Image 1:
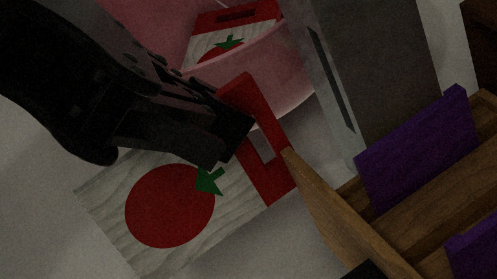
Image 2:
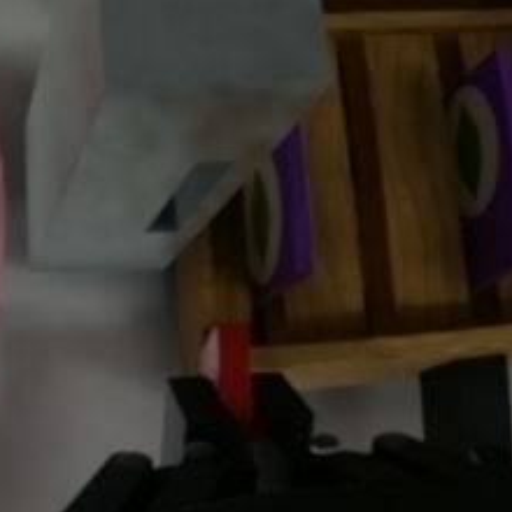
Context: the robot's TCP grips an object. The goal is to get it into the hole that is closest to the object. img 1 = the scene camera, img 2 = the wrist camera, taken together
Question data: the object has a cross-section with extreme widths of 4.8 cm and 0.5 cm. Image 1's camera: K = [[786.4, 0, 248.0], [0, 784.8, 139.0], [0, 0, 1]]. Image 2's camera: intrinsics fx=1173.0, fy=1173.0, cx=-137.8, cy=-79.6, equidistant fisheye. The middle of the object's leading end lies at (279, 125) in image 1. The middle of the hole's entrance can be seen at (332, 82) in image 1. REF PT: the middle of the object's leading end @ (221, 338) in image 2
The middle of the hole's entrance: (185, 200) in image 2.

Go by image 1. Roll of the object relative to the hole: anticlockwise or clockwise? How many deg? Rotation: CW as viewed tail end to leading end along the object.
anticlockwise, 9°
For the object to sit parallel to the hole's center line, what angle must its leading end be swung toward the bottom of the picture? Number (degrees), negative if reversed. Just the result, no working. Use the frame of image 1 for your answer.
1
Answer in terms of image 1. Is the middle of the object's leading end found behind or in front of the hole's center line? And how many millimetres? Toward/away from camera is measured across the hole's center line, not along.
in front, 4.5 mm
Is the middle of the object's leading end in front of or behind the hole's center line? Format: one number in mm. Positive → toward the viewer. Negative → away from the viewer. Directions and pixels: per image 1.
4.5
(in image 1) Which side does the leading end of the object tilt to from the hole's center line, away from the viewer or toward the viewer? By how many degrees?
toward, 1°
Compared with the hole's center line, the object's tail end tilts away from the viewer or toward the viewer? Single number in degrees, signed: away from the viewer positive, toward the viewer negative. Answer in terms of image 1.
1
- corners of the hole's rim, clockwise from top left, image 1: (306, 25), (316, 32), (356, 134), (346, 126)
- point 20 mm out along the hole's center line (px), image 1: (287, 113)
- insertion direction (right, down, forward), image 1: [0.82, -0.56, 0.14]
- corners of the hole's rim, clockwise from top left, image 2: (195, 162), (236, 160), (176, 231), (143, 232)
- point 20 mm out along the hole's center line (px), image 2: (191, 308)
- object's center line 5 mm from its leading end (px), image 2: (222, 366)
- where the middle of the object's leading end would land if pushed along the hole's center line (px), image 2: (212, 197)
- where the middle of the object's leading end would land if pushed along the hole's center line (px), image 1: (338, 85)
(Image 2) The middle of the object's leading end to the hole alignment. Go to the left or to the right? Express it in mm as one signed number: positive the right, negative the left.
-4.9
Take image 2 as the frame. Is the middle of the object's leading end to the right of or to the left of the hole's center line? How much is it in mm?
right, 4.9 mm
